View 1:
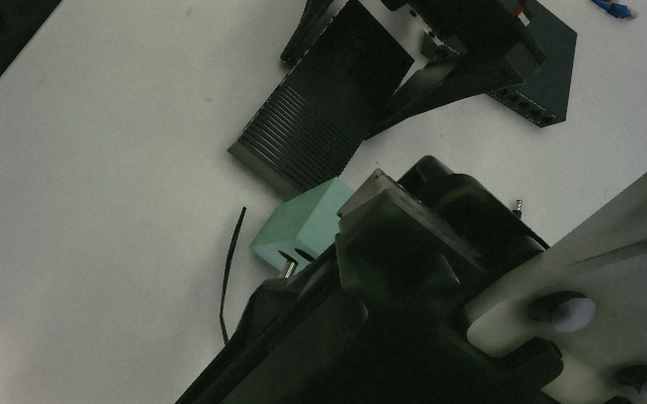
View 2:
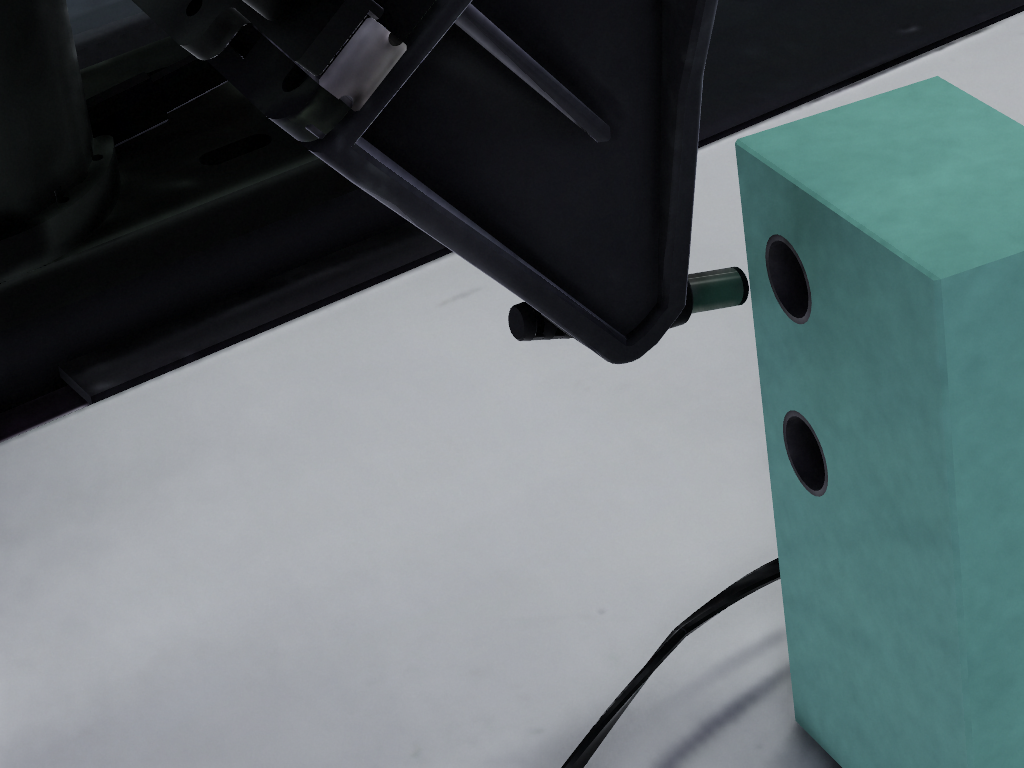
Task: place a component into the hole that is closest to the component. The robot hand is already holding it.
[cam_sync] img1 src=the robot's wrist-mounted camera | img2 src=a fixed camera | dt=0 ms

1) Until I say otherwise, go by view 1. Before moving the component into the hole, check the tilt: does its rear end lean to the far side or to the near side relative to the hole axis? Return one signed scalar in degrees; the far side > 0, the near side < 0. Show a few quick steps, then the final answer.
If it were straight, the component would be seen about 80° from end-on
It's seen about 70° from end-on
Its rear end leans 80 - 70 = 10° to the near side, so its leading end points to the far side
=> -10
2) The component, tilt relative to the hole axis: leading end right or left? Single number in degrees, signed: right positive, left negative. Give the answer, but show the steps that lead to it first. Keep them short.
Leading end at [292, 262]
10 mm back along its center line: [283, 281]
If it were straight, that would be at [280, 280]
The difference has a component of 3.1 px right
At about 2.25 px/mm, that's 3.1 / 2.25 = 1.4 mm
Its rear end leans asin(1.4 / 10) = 8° that way, so its leading end points left
=> -8
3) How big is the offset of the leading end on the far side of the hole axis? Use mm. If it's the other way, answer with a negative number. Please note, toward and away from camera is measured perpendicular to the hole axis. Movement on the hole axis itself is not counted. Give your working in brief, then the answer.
View 1: leading end at [292, 262], hole at [306, 256]
View 2: leading end at [739, 285], hole at [788, 279]
Let g be the gap along the axis, d the offset away from view 1's camera, and s the offset to the right in view 1
s ≈ -3.9 mm
In view 1 it looks 5.5 mm out along the axis: 0.98 g + 0.21 d = 5.5
In view 2 it looks -1.4 mm across the axis (down is positive): 0.97 d + 0.26 s = -1.4
Solving: g = 5.7 mm, d = -0.4 mm
=> -0.4
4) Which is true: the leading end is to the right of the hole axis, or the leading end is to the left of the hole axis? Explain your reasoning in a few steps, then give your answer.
Leading end at [292, 262], hole at [306, 256]
Gap along the axis ≈ 5.8 mm
Pushed straight in, it lands at [299, 251]
Its miss has a component of 8.4 px left
Scale that way ≈ 2.17 px/mm
Offset = 8.4 / 2.17 = 3.9 mm
=> Left
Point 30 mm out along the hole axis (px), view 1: [269, 313]
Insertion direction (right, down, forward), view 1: [0.52, -0.79, 0.34]
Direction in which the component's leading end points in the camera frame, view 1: [0.36, -0.79, 0.49]
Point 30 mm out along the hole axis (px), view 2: [596, 343]
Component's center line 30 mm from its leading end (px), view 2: [554, 316]
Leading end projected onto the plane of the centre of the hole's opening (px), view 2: [775, 273]
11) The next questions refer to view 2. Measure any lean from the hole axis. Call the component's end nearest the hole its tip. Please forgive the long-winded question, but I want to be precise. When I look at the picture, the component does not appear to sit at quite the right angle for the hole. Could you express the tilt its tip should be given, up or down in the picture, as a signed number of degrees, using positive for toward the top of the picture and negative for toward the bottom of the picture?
+7°
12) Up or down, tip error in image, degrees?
Down 7°
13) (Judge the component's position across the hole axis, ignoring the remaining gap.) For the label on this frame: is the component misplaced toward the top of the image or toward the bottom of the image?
Top
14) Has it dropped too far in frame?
No
